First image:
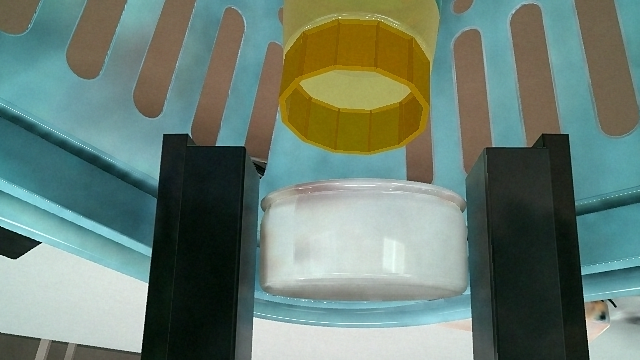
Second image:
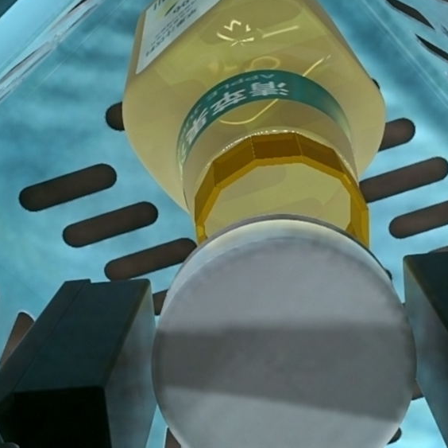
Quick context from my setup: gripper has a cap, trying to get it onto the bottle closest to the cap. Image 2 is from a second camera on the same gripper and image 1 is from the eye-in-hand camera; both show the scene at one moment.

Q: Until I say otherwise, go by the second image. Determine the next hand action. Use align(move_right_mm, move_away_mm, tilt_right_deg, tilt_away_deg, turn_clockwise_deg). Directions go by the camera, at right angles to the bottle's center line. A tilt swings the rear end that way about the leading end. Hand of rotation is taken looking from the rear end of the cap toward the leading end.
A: align(3.6, -4.0, 2, 15, 0)
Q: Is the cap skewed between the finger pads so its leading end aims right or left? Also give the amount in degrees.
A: 0°
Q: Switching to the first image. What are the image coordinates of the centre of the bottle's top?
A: x=353, y=114
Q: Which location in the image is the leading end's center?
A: x=362, y=204
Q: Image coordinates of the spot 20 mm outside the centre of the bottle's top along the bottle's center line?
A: x=347, y=194
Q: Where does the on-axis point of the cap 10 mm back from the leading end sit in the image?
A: x=362, y=256
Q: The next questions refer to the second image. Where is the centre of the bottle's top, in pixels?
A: x=283, y=237
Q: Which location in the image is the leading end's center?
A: x=281, y=331
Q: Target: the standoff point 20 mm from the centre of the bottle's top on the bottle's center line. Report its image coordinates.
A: x=296, y=292
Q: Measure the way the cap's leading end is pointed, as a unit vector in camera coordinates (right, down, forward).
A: [0.00, -0.16, 0.99]
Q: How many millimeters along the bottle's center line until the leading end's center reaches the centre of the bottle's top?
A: 24.3 mm
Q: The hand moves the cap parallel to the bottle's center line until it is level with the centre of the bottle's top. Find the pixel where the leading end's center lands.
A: x=268, y=260
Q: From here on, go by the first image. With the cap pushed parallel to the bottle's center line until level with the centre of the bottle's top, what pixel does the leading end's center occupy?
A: x=368, y=103
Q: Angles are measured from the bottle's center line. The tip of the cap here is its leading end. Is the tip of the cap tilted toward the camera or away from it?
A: toward
